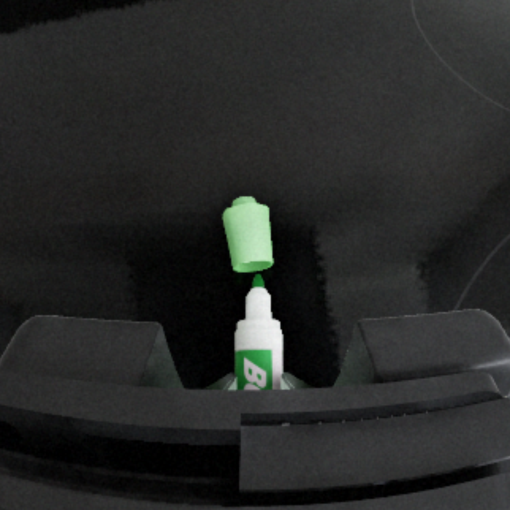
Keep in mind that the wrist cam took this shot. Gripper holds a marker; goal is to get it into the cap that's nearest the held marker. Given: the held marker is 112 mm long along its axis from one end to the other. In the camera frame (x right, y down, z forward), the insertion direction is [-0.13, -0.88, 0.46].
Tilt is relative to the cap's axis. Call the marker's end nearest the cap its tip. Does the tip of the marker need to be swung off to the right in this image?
No.

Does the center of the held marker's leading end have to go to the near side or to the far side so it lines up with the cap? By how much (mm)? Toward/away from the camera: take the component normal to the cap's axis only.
Hard to tell from this view: probably between 10.0 mm to the near side and 0.0 mm. A closer look or another angle would help.

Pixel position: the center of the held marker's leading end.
(258, 274)

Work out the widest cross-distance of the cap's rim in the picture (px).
36 px

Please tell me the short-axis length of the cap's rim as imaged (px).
10 px

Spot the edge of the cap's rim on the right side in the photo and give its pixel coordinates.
(271, 263)

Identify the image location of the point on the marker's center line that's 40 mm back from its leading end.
(258, 377)

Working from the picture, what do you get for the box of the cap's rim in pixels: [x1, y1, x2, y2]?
[235, 260, 271, 271]

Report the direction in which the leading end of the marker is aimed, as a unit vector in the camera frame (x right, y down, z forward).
[0.00, -0.87, 0.49]

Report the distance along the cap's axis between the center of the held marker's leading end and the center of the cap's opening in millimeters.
2.9 mm

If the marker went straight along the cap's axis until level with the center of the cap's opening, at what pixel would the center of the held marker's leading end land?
(257, 267)
